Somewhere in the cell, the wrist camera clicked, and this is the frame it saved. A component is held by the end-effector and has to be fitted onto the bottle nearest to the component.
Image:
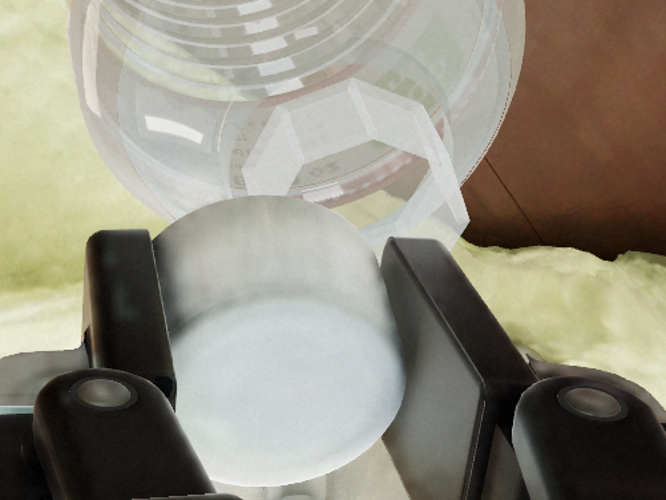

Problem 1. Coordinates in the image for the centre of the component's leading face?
(252, 298)
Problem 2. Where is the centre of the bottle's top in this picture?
(364, 221)
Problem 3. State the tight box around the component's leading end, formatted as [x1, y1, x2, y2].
[123, 193, 380, 393]
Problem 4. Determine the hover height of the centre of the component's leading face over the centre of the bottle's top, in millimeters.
4
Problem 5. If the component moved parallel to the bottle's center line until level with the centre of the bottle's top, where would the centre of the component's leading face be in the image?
(247, 280)
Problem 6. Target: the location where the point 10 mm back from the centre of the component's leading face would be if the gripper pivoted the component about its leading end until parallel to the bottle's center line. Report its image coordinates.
(264, 349)
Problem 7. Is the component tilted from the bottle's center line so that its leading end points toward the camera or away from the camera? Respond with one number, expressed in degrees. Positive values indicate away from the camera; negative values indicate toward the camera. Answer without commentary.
-4
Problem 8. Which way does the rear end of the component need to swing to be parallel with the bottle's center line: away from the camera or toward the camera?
toward
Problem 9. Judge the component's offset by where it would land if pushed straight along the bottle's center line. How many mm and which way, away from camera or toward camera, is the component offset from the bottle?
3 mm away from the camera.
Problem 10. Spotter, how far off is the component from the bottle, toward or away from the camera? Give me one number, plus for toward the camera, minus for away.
-3 mm
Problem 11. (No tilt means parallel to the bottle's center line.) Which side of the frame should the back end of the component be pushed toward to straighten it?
Right
